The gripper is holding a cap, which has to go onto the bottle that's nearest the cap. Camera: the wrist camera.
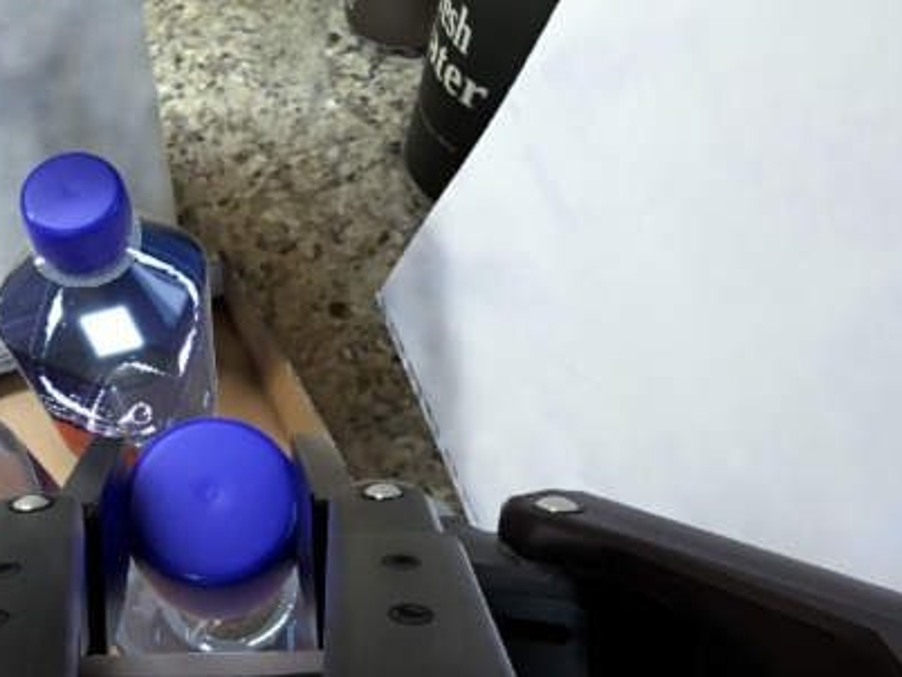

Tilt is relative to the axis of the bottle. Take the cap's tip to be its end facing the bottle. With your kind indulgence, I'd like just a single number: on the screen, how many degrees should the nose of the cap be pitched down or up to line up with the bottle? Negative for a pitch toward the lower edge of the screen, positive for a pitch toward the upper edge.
+7°
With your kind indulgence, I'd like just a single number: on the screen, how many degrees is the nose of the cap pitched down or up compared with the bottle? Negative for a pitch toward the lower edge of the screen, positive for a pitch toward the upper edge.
-7°
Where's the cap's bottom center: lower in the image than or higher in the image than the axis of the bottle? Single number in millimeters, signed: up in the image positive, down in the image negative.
0
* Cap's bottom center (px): (216, 538)
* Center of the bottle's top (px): (223, 565)
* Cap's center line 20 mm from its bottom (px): (212, 498)
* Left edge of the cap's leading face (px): (136, 539)
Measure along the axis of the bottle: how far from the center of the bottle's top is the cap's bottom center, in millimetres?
Can't tell exactly from nearly end-on: probably 22 to 41 mm. A side view would settle it.
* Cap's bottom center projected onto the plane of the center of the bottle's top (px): (223, 566)
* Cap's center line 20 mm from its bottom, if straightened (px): (210, 513)
